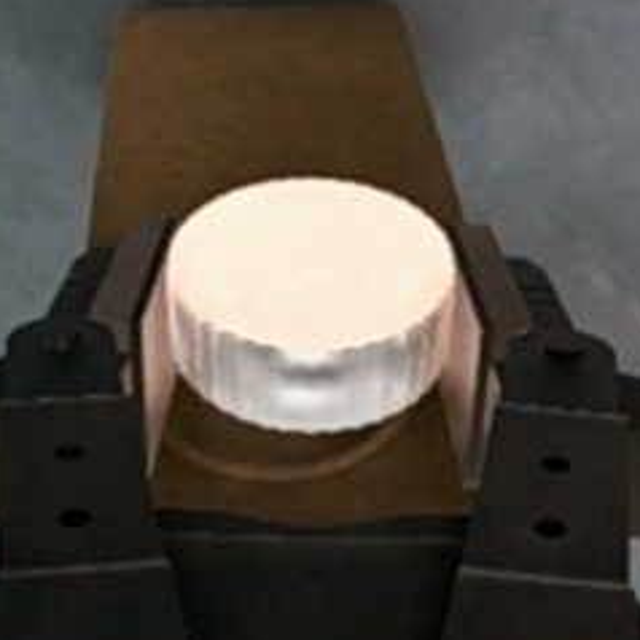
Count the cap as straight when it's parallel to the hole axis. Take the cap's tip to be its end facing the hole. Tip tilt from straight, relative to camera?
5.1° toward the camera.
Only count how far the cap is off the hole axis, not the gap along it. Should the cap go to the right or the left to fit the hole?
It should go to the left.
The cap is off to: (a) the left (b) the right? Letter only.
b
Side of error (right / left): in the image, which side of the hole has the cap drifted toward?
Right
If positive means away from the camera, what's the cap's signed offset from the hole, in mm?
-4.9 mm
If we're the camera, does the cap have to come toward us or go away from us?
away from us
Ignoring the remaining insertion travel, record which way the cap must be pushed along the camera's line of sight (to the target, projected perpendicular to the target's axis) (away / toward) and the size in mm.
Away, 4.9 mm
